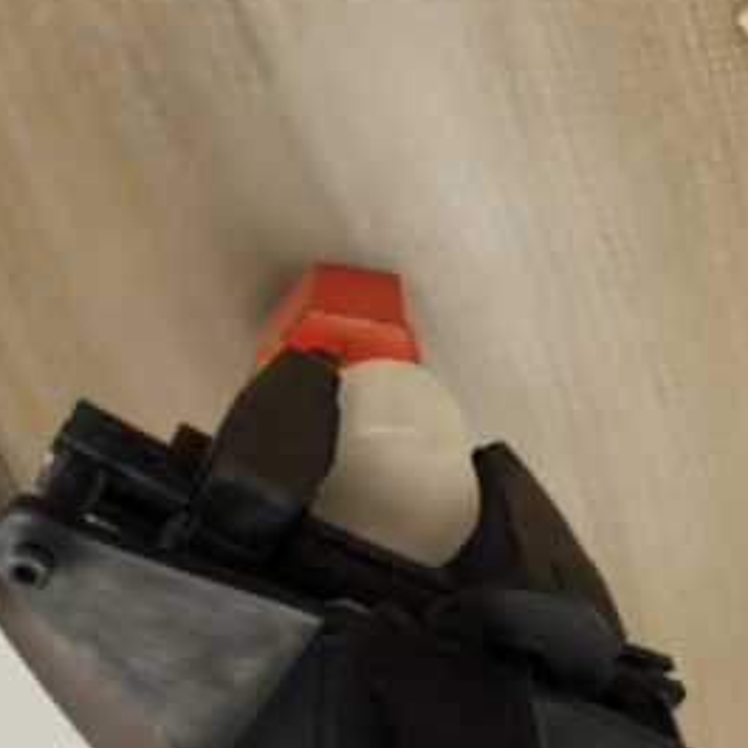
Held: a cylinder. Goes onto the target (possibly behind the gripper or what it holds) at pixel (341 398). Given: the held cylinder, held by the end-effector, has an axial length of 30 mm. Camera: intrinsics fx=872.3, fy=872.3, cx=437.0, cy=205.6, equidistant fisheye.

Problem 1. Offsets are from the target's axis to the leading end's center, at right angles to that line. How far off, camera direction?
3.1 mm too close to the camera.
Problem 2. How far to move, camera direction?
3.1 mm away from the camera.
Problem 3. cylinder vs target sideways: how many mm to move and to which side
8.5 mm, left
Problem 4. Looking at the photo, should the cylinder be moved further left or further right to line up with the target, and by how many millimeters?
Further left, 8.5 mm
